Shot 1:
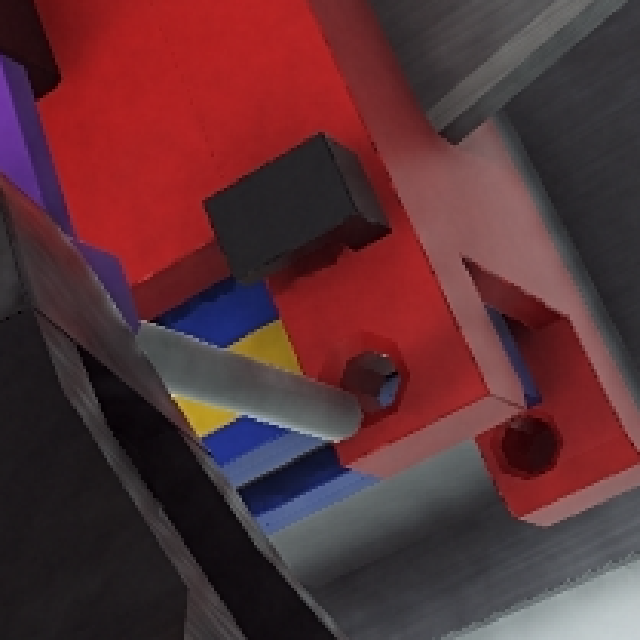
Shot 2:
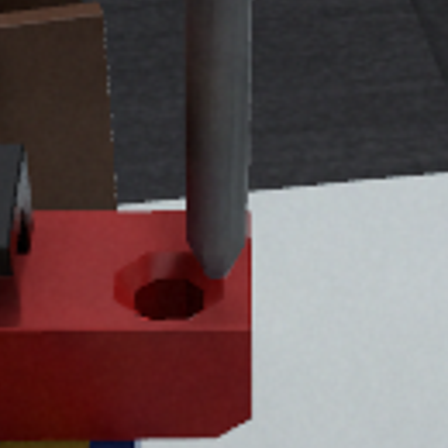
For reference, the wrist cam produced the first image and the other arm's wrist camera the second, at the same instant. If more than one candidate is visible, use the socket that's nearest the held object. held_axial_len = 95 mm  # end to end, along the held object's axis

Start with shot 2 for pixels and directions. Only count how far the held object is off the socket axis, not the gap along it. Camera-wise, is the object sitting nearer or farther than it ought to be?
nearer
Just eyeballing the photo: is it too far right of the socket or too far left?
It's too far right.
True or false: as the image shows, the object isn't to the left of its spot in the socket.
True
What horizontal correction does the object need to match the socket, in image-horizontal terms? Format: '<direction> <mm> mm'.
left 5 mm
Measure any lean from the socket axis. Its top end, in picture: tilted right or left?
right
